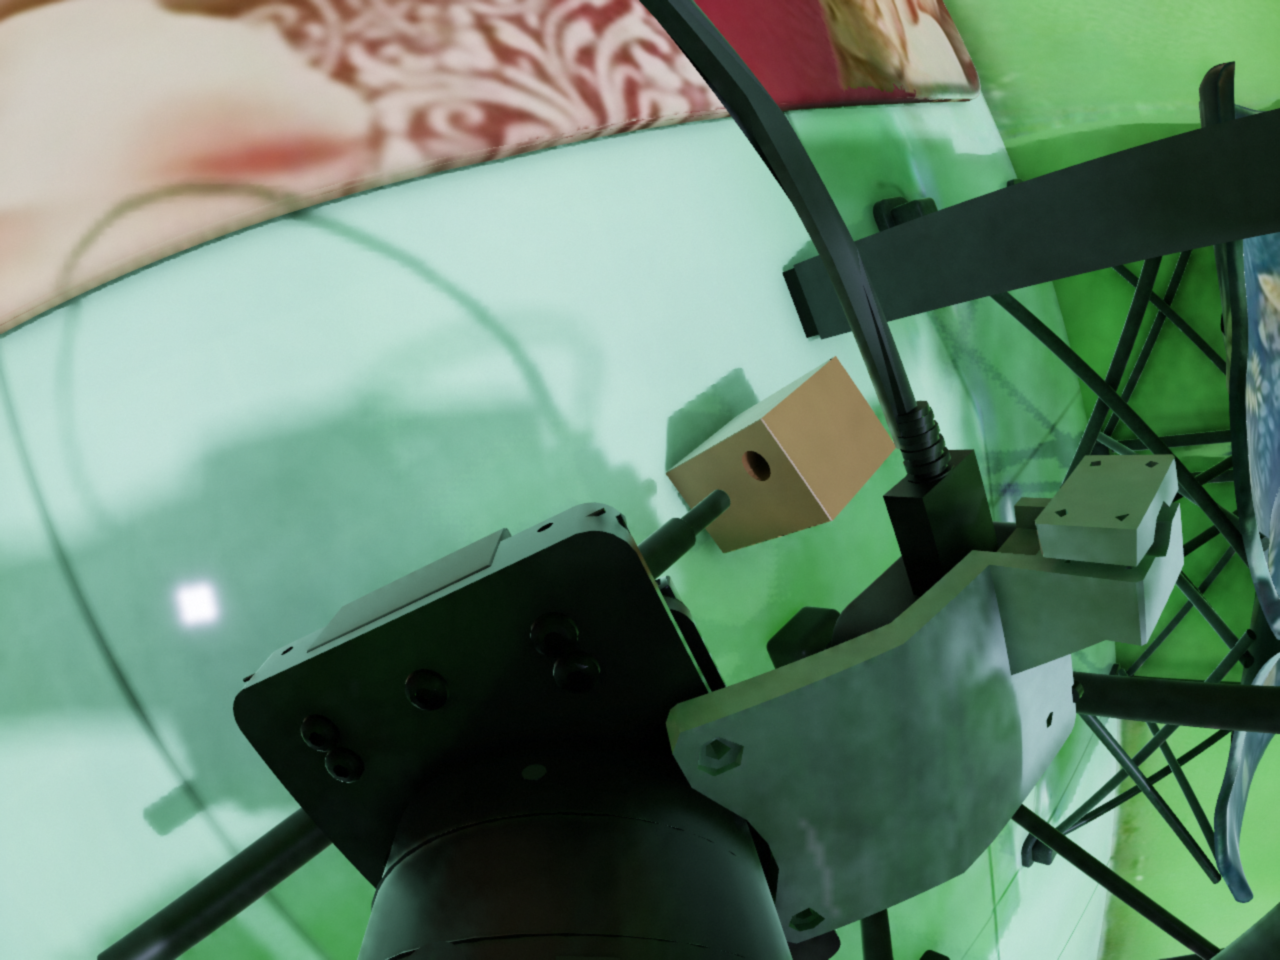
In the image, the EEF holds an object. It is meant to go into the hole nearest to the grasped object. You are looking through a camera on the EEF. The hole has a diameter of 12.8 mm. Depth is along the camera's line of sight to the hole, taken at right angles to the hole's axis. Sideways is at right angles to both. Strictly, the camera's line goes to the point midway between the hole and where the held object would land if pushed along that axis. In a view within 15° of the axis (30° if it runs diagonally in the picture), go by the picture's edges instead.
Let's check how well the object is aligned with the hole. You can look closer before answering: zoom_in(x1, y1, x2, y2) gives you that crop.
zoom_in(640, 410, 830, 600)
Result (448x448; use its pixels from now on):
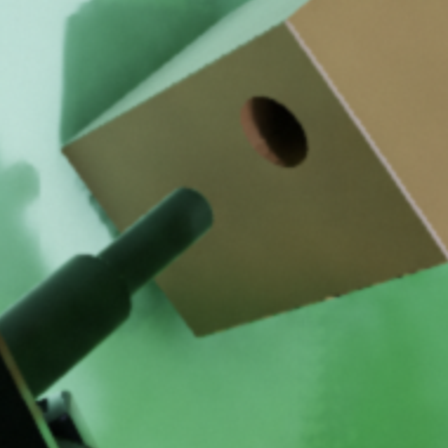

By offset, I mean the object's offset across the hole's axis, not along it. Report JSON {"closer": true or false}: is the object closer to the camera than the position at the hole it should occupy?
{"closer": false}

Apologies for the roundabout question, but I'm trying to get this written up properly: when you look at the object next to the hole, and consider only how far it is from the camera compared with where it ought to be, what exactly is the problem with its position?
It's too far from the camera

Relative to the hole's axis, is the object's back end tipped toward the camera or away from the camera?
toward

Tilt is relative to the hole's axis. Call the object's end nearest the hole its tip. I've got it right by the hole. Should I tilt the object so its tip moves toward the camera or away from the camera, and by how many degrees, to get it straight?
Tip toward the camera, 6°

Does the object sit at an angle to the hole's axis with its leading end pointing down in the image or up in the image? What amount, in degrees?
down, 1°

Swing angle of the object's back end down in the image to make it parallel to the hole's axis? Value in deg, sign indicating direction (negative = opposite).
1

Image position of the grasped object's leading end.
(195, 207)

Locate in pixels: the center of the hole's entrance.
(273, 132)

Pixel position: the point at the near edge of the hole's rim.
(293, 114)

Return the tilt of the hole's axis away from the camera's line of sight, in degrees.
52°

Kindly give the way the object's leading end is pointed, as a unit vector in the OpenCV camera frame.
[0.66, -0.48, 0.58]

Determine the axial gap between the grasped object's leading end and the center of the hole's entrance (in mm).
19 mm

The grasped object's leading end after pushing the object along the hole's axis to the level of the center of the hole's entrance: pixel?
(270, 140)

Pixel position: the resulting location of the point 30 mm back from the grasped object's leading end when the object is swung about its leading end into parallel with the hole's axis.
(60, 327)

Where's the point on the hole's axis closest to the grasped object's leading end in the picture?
(198, 199)
